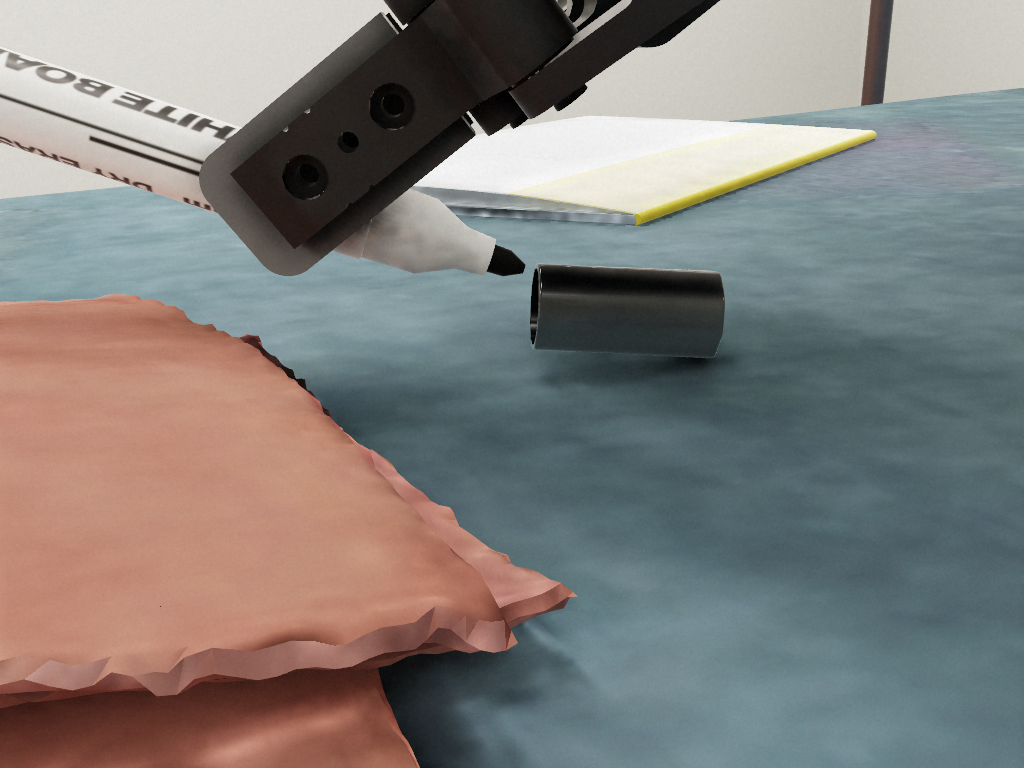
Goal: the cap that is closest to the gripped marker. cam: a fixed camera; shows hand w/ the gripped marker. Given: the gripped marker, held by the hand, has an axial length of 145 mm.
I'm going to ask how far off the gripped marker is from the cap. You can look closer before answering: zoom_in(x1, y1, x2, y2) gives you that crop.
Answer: zoom_in(330, 130, 580, 380)
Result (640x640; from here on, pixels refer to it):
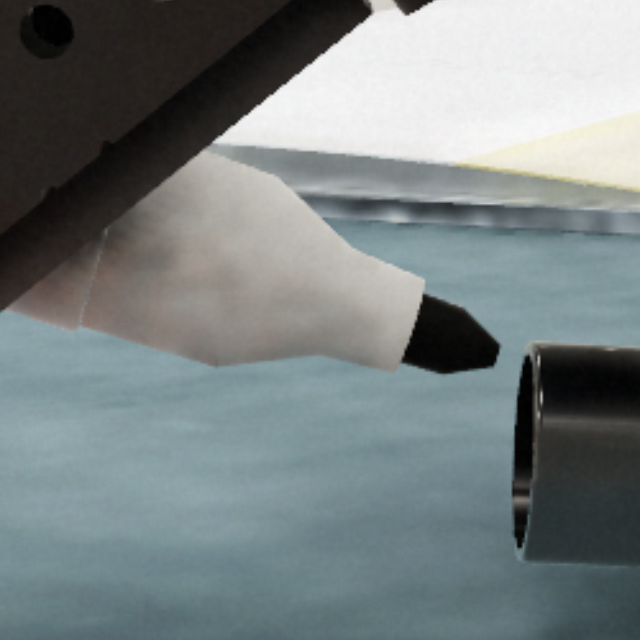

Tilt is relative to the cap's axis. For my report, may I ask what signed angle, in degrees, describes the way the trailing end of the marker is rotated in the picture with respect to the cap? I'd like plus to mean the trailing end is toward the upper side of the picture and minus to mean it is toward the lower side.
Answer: +16°

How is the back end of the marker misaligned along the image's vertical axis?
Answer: Tilted up

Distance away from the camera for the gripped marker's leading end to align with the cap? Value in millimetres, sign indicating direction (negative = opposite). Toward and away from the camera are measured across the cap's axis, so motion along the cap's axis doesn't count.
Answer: 5
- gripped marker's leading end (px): [496, 355]
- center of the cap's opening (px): [523, 451]
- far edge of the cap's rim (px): [514, 449]
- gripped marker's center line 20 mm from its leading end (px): [201, 257]
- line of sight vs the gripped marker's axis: 83°
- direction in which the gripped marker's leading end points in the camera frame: [0.94, 0.30, 0.14]
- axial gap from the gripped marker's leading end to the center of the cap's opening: 3 mm
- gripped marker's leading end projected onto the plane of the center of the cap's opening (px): [535, 357]
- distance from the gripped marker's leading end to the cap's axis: 8 mm
